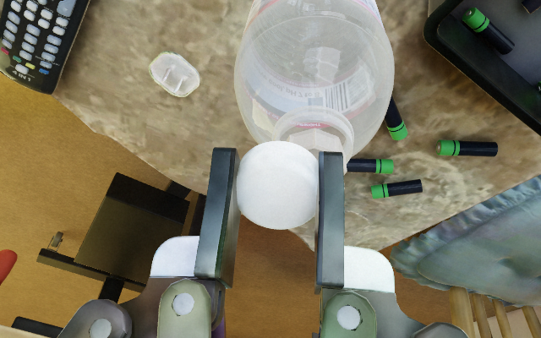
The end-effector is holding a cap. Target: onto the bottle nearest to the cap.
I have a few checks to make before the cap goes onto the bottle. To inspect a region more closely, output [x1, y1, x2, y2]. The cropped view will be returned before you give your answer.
[170, 30, 400, 260]
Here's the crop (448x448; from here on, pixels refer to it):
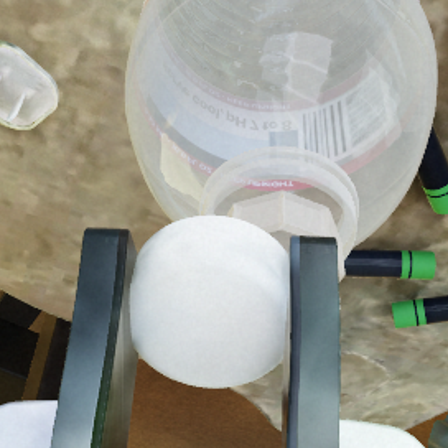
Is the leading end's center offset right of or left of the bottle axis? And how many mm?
Left, 10.2 mm
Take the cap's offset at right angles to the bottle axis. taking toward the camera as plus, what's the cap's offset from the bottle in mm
-0.8 mm
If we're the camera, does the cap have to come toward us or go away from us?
toward us
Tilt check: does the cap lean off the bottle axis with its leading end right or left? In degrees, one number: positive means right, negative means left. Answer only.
+1
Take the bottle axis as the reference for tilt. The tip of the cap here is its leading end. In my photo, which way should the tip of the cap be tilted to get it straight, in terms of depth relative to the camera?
Toward the camera
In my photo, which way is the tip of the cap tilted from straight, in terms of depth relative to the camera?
Away from the camera
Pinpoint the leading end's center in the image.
(213, 286)
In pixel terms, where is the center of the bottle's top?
(277, 271)
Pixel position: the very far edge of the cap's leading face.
(213, 350)
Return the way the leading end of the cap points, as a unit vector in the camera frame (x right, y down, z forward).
[0.09, -0.56, 0.82]
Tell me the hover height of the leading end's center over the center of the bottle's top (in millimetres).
3.1 mm
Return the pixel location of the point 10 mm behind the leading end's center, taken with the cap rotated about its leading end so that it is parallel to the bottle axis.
(210, 334)
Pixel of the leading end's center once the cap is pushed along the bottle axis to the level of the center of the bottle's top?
(215, 272)
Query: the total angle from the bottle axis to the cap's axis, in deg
11°
